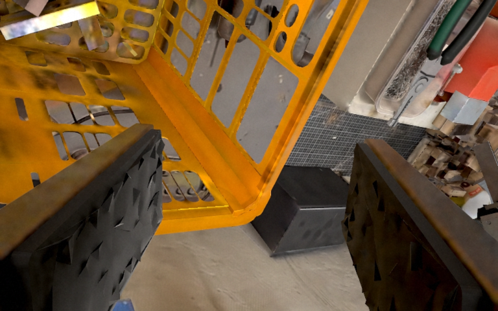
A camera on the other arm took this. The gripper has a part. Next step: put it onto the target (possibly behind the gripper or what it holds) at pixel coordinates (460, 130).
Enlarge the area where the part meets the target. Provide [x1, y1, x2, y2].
[398, 90, 498, 190]
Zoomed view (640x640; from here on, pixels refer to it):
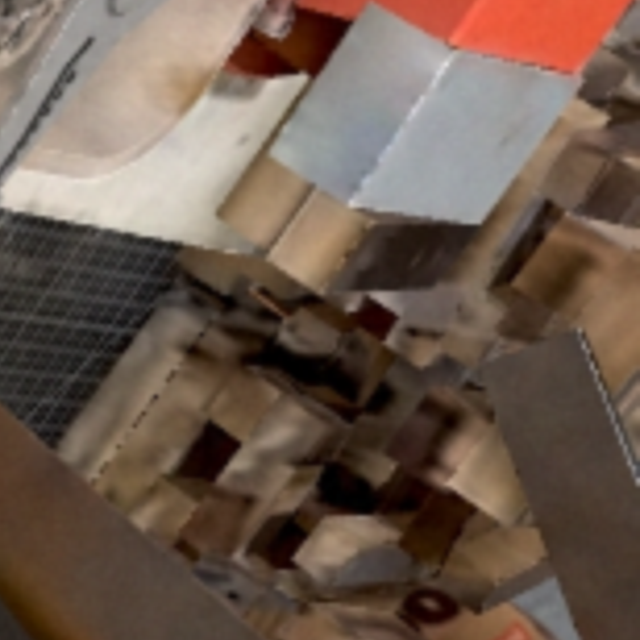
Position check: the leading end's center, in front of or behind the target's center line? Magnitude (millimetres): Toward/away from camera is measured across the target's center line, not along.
Can't tell exactly from this view: probably between 5.0 mm in front and 7.0 mm behind. I'd look again from closer, or from another side.
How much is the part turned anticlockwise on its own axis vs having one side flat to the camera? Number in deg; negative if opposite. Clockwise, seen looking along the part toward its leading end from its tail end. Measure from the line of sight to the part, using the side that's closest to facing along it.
+9
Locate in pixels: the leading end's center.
(519, 342)
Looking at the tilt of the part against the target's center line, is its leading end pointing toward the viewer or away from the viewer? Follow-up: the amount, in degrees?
Toward, 1°
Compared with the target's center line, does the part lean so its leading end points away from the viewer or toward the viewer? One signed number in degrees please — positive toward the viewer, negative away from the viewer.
+1
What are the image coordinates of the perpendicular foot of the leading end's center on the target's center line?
(520, 336)
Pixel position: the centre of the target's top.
(402, 259)
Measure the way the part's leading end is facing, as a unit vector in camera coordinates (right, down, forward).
[-0.51, -0.58, 0.63]
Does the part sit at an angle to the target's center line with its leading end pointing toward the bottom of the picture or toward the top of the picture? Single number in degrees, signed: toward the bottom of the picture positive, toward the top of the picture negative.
0
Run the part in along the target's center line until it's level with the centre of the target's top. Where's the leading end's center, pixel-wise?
(402, 265)
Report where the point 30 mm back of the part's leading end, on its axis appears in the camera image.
(628, 412)
